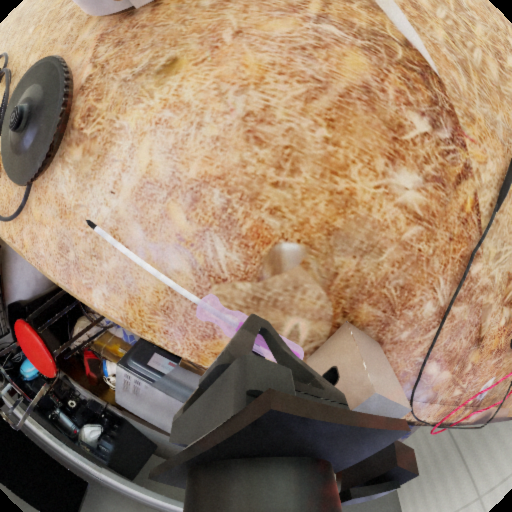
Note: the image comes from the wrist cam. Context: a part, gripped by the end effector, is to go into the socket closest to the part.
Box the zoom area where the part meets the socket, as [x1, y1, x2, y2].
[240, 300, 360, 420]
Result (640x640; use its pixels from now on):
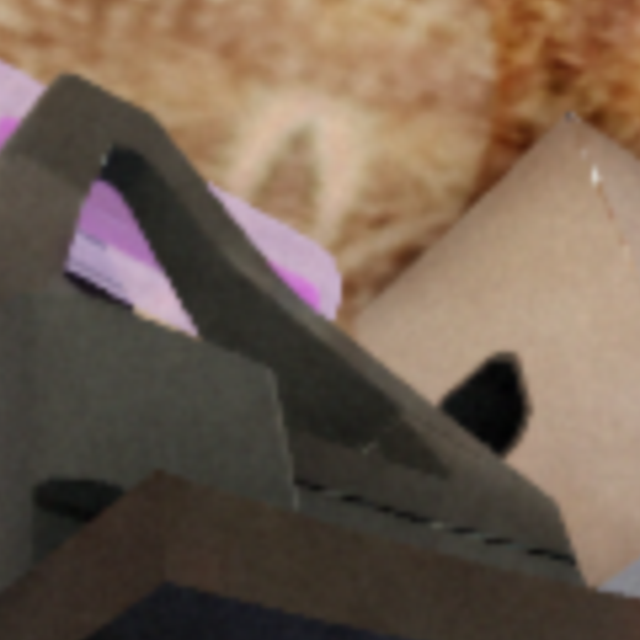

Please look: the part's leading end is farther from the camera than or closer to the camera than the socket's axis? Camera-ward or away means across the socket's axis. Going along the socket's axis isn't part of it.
Farther

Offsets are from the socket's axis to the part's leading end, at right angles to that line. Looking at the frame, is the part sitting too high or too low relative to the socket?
Too high

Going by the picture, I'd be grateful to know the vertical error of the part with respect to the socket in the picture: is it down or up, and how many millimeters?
Up, 2 mm

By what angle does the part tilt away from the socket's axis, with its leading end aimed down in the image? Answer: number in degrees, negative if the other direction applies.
-2

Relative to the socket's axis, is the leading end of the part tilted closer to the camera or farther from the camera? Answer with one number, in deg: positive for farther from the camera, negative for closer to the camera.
1
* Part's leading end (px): [313, 318]
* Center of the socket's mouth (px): [475, 422]
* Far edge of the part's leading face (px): [290, 306]
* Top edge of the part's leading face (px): [340, 270]
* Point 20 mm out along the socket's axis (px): [369, 366]
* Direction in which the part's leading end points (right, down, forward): [0.83, 0.55, 0.11]
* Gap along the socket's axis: 28 mm
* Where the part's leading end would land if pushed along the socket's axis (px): [462, 400]
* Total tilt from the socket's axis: 2°
